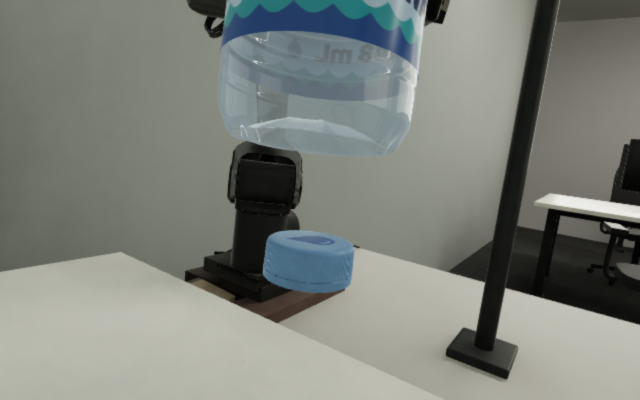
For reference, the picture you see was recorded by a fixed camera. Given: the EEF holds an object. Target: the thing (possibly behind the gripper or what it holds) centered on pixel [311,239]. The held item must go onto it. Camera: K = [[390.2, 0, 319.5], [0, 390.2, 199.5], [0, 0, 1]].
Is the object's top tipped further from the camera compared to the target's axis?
Yes
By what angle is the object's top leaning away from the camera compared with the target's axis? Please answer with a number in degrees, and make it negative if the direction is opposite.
7.7
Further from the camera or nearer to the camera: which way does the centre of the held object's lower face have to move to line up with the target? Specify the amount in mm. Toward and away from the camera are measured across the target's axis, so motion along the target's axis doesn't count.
1.8 mm further
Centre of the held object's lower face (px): (310, 144)
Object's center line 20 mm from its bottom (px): (318, 85)
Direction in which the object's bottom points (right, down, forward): [-0.12, 0.99, 0.01]
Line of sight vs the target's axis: 76.1 degrees
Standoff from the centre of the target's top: 32.8 mm
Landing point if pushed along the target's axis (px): (300, 239)
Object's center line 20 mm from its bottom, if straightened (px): (317, 83)
